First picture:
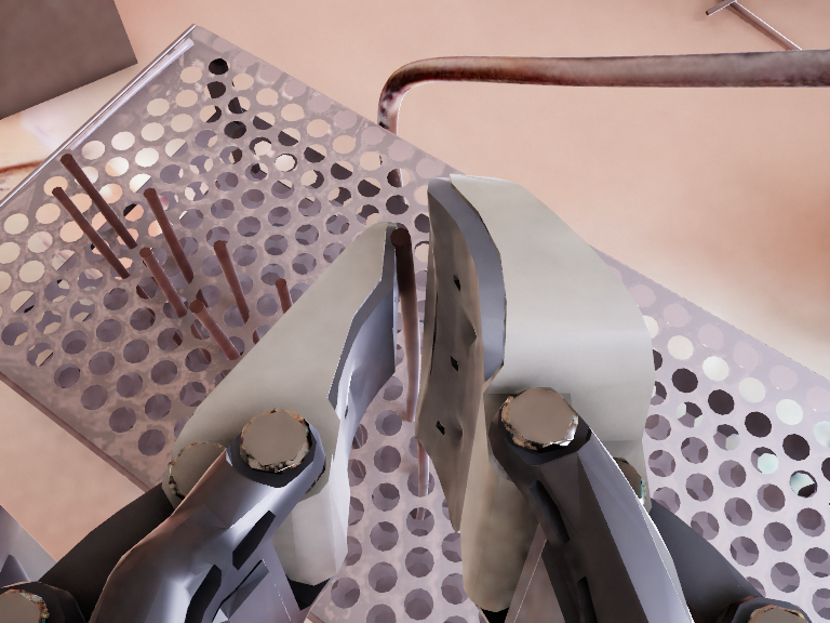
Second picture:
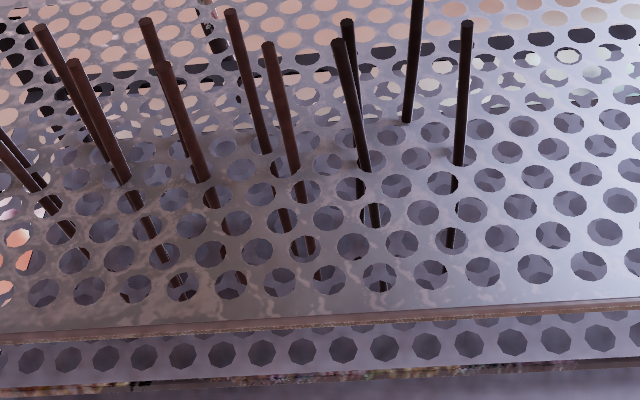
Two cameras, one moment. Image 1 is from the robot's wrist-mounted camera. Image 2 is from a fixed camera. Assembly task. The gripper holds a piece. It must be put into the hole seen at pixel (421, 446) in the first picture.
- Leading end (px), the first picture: [410, 417]
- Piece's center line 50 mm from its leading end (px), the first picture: [407, 368]
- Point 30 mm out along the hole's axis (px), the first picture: [422, 416]
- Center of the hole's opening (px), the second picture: [435, 132]
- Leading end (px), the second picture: [406, 119]
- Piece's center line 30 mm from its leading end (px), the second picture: [410, 37]
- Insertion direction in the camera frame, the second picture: [0.11, 0.60, 0.79]
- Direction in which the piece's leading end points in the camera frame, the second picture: [0.08, 0.56, 0.82]
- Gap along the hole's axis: 0.8 mm
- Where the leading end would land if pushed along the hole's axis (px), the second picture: [406, 121]
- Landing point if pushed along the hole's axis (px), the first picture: [410, 418]

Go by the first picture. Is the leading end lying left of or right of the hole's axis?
Left

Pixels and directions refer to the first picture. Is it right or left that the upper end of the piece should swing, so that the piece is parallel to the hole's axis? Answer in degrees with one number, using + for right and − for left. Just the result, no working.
0

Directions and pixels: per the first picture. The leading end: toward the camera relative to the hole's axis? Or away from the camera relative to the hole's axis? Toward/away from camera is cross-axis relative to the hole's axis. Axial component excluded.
Away

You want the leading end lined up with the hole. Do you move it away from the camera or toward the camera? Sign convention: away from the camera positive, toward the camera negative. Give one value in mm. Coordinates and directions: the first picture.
-8.2

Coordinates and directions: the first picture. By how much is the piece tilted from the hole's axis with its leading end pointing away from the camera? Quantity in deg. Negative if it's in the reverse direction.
3

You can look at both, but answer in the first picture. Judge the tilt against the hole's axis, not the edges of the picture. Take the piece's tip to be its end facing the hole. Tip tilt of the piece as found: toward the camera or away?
As found, the tip is tilted 3° away from the camera.
